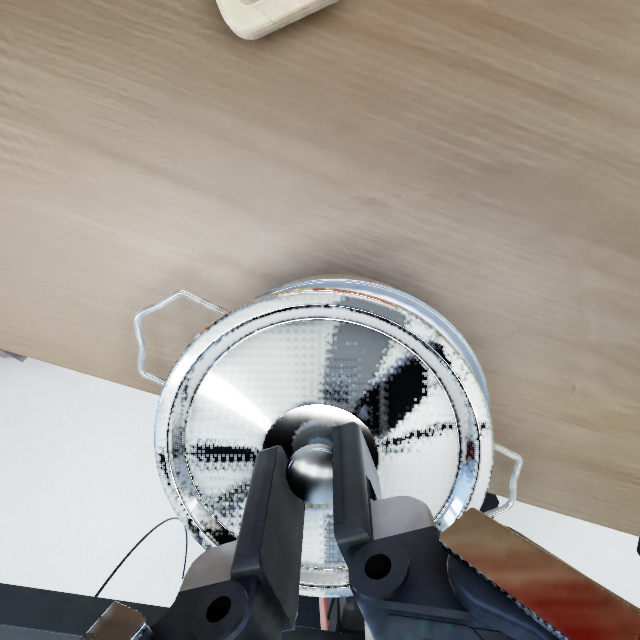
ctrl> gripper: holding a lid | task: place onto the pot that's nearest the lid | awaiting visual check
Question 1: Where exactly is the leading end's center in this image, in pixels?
(320, 450)
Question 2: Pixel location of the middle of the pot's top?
(334, 427)
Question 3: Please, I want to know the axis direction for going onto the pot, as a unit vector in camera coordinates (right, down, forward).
[0.04, -0.34, 0.94]
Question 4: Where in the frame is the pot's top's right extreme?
(489, 435)
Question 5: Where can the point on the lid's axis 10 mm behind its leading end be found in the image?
(318, 470)
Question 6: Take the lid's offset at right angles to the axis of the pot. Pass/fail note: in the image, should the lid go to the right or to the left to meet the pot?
To the right
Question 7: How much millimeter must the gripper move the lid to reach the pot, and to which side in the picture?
4 mm to the right
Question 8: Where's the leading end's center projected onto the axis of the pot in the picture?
(334, 451)
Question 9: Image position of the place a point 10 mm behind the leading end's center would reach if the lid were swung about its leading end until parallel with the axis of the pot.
(318, 473)
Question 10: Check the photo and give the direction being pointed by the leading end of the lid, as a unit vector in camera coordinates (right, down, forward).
[0.06, -0.23, 0.97]
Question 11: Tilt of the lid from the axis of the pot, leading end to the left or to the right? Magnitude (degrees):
Right, 1°
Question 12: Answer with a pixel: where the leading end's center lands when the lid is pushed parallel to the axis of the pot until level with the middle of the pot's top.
(321, 427)
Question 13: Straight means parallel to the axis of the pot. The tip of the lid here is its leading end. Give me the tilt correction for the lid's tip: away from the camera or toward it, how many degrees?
Toward the camera, 6°
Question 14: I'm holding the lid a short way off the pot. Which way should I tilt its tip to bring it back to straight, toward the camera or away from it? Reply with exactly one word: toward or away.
toward
